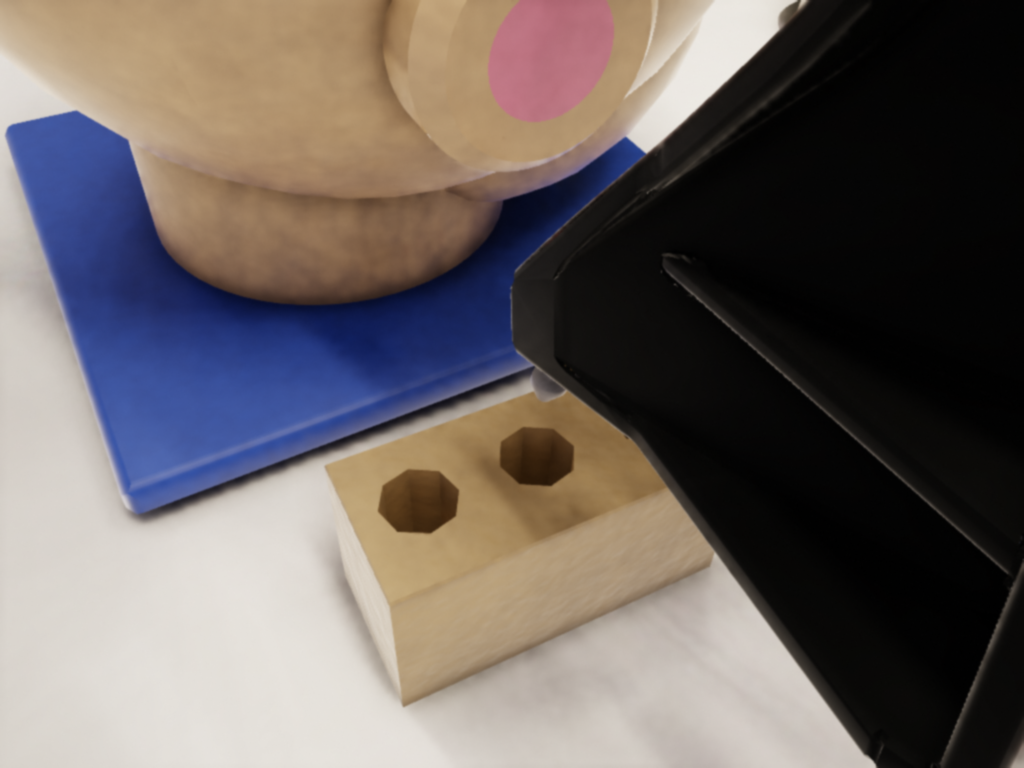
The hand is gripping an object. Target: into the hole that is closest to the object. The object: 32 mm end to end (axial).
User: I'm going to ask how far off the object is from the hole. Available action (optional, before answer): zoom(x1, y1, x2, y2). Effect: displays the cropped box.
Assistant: zoom(430, 330, 660, 560)
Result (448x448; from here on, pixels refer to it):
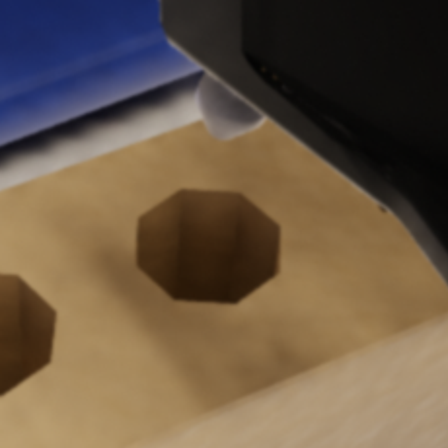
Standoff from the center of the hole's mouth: 19 mm
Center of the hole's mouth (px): (208, 244)
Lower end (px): (220, 130)
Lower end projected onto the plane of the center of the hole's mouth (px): (209, 276)
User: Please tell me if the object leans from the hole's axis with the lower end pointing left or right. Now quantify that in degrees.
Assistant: Left, 12 degrees
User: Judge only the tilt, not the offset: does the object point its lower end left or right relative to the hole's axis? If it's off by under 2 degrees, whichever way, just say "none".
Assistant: Left
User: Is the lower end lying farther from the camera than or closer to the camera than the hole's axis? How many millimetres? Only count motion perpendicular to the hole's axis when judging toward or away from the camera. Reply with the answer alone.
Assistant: Closer, 4 mm
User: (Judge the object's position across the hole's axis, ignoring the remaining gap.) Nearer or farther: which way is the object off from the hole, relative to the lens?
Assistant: Nearer
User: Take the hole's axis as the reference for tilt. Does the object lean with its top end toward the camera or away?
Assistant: toward
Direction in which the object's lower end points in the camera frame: [-0.24, 0.63, 0.74]
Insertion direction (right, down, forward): [-0.03, 0.69, 0.72]
